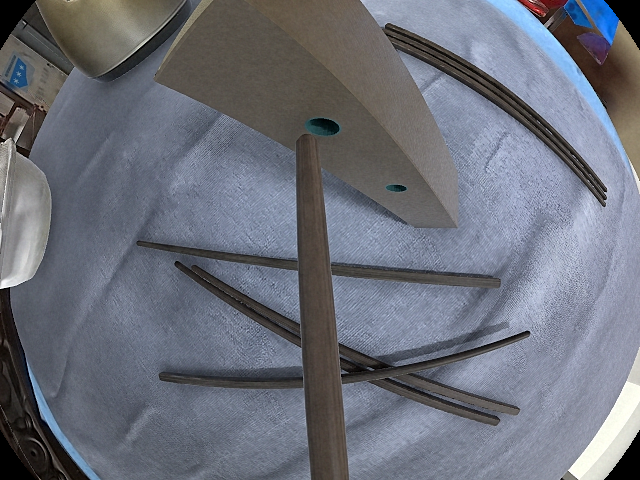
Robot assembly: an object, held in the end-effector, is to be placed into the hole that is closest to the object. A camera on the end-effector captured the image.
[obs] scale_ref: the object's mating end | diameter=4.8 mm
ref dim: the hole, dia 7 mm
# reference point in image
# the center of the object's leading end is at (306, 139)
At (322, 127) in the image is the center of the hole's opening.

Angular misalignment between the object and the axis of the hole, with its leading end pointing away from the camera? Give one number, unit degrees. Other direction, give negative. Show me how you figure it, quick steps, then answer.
If it were straight, the object would be seen about 62° from end-on
It's seen about 41° from end-on
Its back end leans 62 - 41 = 21° nearer to the camera, so its leading end points further from the camera
So: 21
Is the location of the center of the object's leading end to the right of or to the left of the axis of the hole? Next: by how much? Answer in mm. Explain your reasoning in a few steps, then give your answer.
Leading end at (306, 139), hole at (322, 127)
Gap along the axis ≈ 3.7 mm
Pushed straight in, it lands at (308, 124)
Its miss has a component of 14.1 px to the left
Scale that way ≈ 4.78 px/mm
Offset = 14.1 / 4.78 = 2.9 mm
So: 2.9 mm left
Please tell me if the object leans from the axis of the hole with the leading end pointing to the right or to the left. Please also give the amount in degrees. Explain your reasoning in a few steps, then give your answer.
Leading end at (306, 139)
50 mm back along its center line: (325, 426)
If it were straight, that would be at (276, 388)
The difference has a component of 45.2 px to the right
At about 6.15 px/mm, that's 45.2 / 6.15 = 7.3 mm
Its back end leans asin(7.3 / 50) = 8° that way, so its leading end points to the left
So: 8° left
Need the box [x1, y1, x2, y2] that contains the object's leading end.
[295, 131, 317, 147]
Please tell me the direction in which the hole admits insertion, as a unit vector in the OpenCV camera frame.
[0.12, -0.99, 0.11]
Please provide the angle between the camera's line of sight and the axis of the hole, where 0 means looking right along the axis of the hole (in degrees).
59
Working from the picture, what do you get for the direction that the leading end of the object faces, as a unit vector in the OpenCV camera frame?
[-0.07, -0.90, 0.44]
